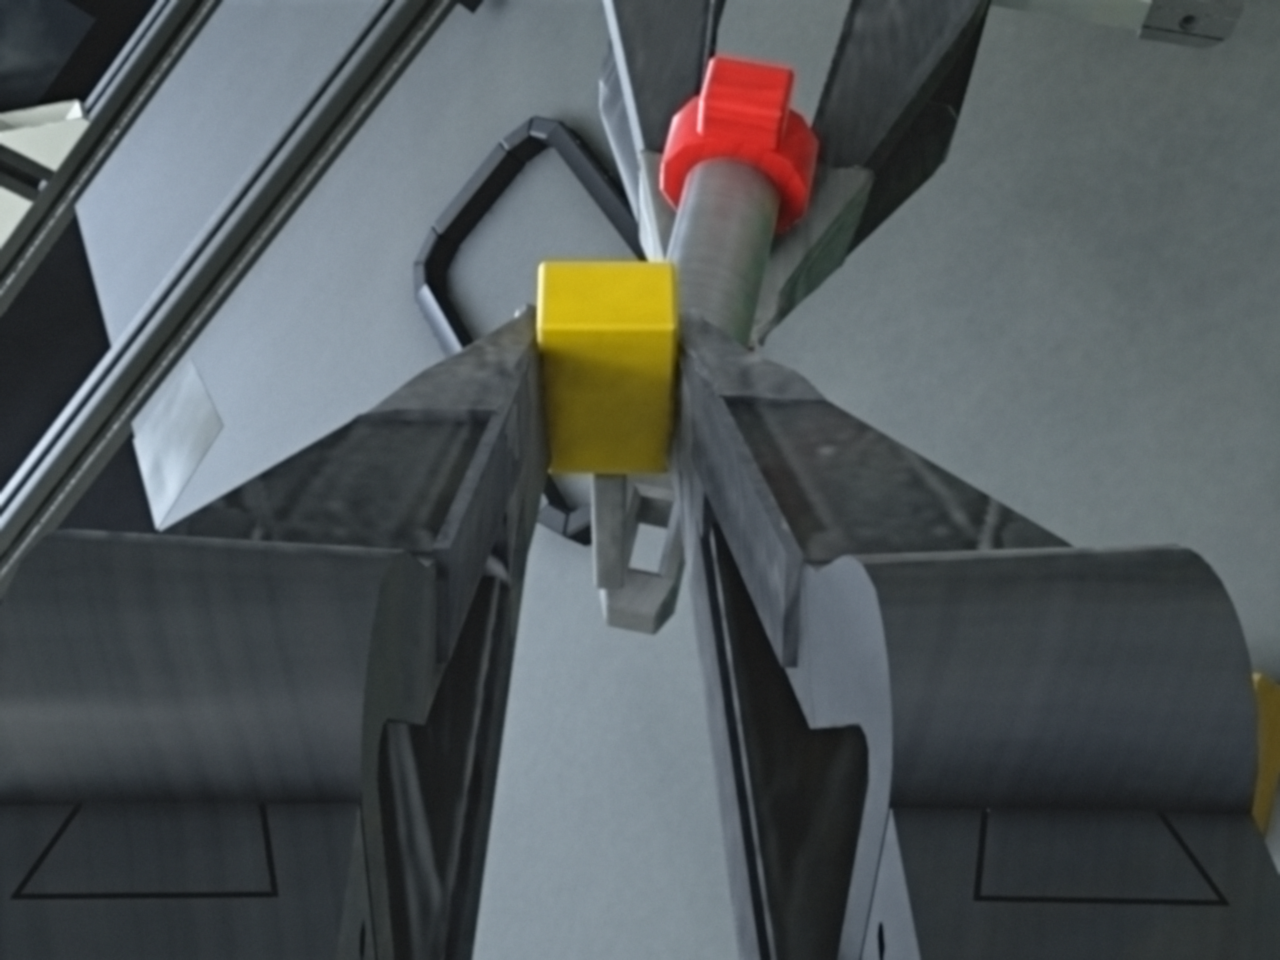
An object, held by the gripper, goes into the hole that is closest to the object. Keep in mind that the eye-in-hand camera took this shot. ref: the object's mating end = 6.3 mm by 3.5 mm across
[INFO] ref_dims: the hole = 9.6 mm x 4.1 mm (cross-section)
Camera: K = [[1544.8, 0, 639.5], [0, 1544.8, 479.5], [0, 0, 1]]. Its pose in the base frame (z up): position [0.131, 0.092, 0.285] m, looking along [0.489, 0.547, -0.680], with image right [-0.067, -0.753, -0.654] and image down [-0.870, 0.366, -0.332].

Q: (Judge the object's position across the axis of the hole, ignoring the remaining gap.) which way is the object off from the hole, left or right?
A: left

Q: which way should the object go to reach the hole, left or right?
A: right

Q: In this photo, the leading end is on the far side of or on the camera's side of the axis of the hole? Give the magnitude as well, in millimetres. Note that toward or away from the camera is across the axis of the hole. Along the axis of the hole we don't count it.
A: camera's side, 6.8 mm

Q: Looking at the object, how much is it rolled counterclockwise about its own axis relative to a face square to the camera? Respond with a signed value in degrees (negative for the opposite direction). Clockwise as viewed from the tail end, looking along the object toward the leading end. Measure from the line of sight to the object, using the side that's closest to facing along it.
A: -1

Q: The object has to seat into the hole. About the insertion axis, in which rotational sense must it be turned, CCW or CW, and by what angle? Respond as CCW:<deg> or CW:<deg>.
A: CW:13

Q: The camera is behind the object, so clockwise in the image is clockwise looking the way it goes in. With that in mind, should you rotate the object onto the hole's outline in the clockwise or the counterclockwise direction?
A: Rotate it in the clockwise direction.

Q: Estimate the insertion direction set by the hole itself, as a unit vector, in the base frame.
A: [0.00, 0.67, -0.74]

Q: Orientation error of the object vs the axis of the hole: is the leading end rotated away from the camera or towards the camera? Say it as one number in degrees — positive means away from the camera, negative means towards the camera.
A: -5

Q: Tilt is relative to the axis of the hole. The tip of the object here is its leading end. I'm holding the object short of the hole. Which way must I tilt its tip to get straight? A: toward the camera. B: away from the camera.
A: B

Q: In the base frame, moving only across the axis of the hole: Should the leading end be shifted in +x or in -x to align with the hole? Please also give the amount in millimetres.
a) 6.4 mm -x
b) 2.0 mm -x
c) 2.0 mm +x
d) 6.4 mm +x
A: d

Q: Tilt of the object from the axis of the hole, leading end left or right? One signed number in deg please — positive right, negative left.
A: 0
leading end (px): [610, 576]
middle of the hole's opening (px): [649, 529]
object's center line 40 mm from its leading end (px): [608, 350]
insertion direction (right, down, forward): [-0.02, 0.49, 0.87]
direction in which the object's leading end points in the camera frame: [-0.01, 0.56, 0.83]
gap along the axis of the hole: 1.6 mm
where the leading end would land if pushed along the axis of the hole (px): [610, 582]
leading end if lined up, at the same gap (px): [649, 523]
